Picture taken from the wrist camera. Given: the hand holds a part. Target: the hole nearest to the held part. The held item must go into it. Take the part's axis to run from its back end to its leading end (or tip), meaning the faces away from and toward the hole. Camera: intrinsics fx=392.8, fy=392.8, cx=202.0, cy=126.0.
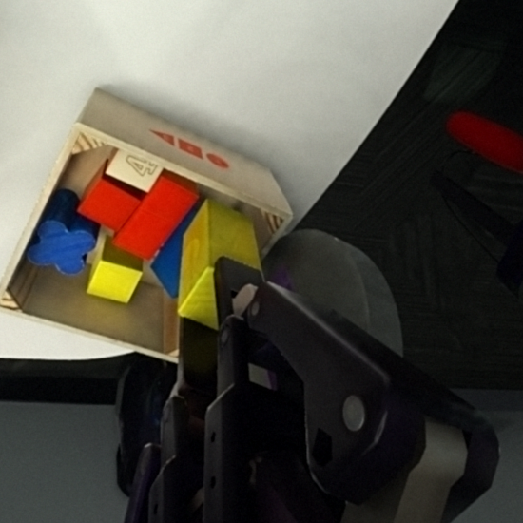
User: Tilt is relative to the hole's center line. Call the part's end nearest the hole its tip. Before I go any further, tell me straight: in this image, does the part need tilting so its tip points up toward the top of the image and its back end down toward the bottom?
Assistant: Yes
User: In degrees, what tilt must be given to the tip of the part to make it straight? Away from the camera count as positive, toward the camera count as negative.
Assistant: +6°
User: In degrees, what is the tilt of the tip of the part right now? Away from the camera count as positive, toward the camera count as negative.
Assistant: -6°
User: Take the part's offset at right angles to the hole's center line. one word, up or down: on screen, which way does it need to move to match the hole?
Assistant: down
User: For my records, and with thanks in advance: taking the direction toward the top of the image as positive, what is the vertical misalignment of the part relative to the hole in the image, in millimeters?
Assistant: +21.2 mm
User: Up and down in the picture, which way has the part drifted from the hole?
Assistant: Up
